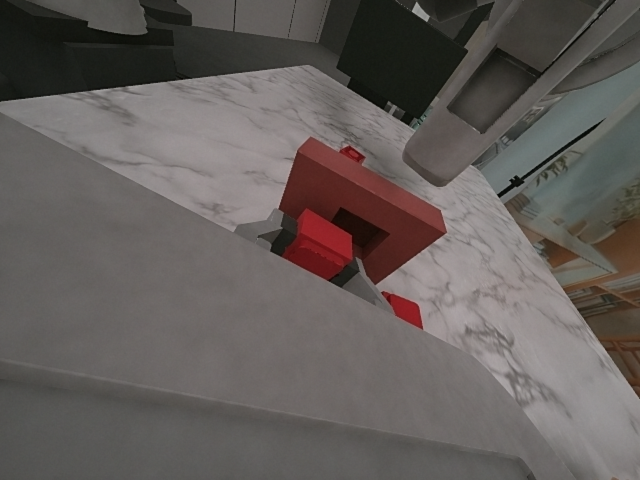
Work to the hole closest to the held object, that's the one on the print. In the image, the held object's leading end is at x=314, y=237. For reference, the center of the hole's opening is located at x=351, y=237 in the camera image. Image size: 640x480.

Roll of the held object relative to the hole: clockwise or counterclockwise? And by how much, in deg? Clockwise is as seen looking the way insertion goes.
11 degrees clockwise
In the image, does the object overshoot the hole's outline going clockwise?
Yes.
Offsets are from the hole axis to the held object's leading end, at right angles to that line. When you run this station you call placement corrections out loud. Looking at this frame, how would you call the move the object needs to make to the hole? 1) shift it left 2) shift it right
2
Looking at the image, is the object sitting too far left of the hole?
Yes
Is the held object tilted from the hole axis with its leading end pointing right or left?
left
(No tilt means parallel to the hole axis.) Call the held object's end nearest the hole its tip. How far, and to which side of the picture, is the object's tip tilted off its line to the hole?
10° to the left
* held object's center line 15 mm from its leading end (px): x=311, y=256
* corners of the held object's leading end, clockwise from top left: x=306, y=207, x=351, y=235, x=321, y=261, x=280, y=240
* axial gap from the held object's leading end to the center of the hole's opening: 0.0064 m
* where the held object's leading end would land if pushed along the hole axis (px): x=317, y=231
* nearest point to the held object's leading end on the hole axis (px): x=349, y=245
